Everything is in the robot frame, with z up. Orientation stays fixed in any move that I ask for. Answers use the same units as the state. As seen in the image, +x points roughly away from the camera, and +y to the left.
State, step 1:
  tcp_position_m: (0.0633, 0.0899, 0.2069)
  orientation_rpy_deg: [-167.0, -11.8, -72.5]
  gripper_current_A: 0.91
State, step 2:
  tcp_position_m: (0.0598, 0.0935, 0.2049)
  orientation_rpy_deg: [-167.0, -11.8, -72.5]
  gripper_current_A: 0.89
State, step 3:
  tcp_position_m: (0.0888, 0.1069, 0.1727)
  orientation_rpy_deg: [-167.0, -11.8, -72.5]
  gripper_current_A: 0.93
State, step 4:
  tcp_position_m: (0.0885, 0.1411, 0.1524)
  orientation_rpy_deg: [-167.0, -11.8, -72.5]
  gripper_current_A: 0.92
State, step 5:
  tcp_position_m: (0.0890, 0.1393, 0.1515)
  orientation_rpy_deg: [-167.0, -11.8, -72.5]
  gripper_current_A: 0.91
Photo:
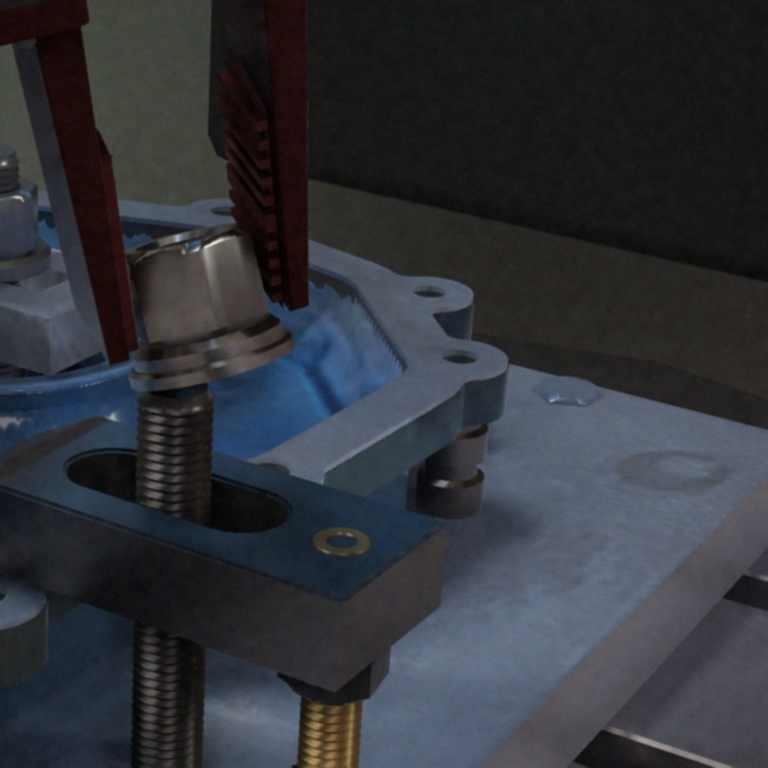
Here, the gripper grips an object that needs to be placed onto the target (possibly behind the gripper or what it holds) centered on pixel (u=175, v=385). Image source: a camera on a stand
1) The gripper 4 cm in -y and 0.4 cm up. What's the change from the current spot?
(0.0000, -0.0400, 0.0040)
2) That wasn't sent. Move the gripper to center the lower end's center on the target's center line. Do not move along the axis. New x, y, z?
(0.0924, 0.1463, 0.1515)
